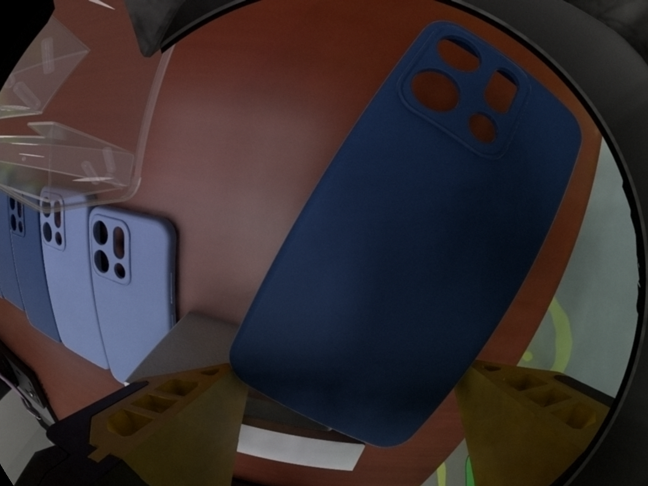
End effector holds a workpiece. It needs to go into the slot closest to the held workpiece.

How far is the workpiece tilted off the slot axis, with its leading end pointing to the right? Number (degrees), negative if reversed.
-19
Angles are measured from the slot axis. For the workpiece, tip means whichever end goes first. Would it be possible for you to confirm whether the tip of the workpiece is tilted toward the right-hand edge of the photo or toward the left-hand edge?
It is tilted toward the left-hand edge.
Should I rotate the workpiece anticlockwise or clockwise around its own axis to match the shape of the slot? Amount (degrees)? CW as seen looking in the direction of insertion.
Anticlockwise, 6°
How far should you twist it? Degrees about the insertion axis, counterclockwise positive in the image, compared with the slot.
+6
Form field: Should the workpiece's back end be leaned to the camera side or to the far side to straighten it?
The back end should be leaned 7° to the camera side.
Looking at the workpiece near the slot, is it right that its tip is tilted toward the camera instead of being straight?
Yes
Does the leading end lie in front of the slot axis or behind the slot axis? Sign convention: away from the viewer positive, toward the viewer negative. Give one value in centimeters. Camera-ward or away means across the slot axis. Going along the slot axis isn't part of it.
-1.3
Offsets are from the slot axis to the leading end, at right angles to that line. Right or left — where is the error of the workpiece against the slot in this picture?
Right
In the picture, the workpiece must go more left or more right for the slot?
More left
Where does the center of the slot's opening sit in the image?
[248, 406]
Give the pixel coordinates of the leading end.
[312, 413]
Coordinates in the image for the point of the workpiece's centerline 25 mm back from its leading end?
[347, 364]
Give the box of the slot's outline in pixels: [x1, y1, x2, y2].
[170, 377, 332, 429]
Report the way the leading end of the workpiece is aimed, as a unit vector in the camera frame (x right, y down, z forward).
[-0.51, 0.85, 0.11]
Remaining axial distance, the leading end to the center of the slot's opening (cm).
1.6 cm
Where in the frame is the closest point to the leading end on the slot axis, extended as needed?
[248, 380]
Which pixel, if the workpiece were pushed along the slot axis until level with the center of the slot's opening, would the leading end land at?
[306, 437]
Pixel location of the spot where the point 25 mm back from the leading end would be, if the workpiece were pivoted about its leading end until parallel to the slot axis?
[324, 363]
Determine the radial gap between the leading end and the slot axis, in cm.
2.8 cm
